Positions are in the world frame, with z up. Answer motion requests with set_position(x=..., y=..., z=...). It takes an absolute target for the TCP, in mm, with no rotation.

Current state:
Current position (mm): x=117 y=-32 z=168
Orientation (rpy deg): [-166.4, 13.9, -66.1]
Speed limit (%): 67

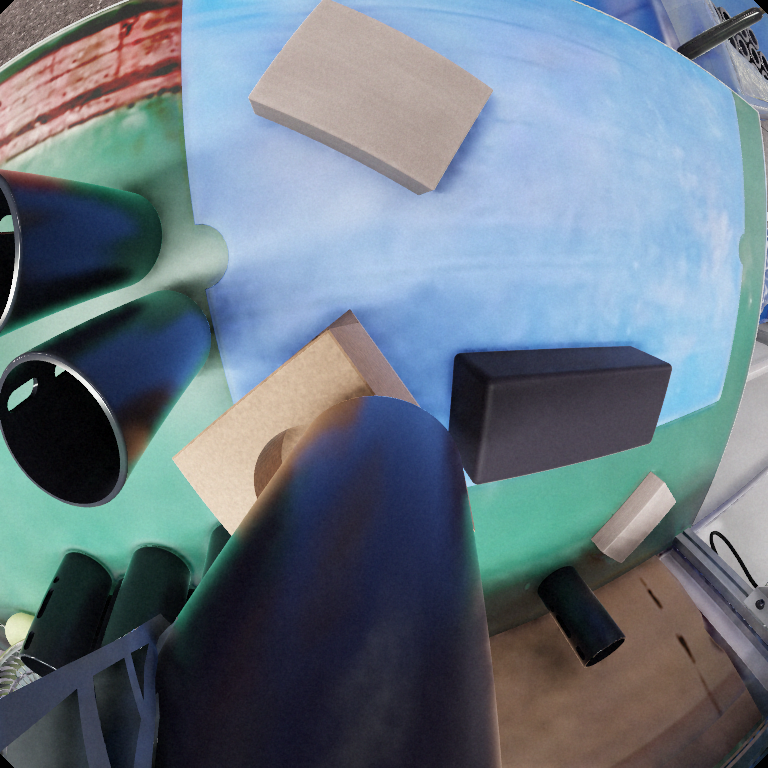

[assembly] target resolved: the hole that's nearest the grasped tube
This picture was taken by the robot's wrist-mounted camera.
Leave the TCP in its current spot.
set_position(x=117, y=-32, z=168)
